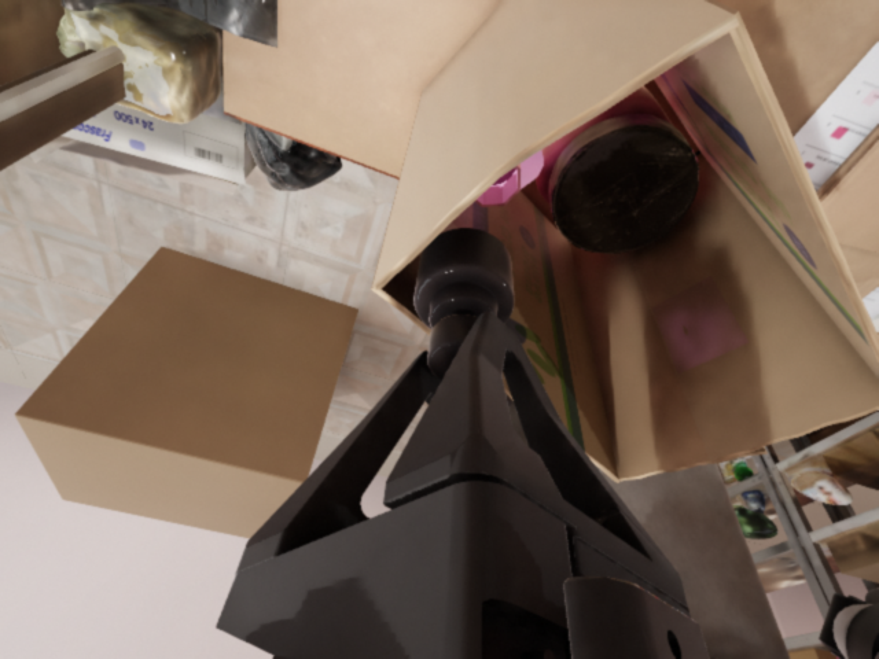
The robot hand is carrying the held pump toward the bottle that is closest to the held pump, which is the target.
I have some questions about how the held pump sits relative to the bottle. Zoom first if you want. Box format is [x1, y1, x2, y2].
[310, 30, 670, 390]
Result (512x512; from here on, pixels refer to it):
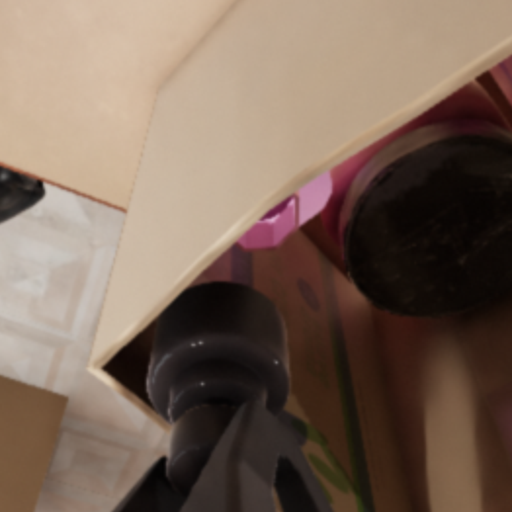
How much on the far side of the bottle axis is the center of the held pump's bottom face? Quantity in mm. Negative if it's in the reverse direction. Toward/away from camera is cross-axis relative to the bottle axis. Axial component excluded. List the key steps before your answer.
Leading end at (220, 337), bottle at (258, 215)
Gap along the axis ≈ 72.6 mm
Pushed straight on, it lands at (229, 209)
Its miss has a component of 5.6 px nearer to the camera
Scale that way ≈ 2.7 px/mm
Offset = 5.6 / 2.7 = 2.1 mm
=> -2.1
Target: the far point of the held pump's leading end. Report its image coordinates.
(219, 387)
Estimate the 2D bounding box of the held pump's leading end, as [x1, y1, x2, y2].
[155, 281, 286, 386]
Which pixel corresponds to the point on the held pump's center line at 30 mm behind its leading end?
(217, 415)
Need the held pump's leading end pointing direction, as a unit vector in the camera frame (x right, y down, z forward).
[0.06, -0.71, 0.70]
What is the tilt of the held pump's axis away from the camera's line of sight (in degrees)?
37°
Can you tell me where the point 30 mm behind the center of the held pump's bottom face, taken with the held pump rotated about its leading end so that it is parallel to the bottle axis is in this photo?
(215, 415)
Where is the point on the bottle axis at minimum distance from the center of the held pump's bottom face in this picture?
(258, 344)
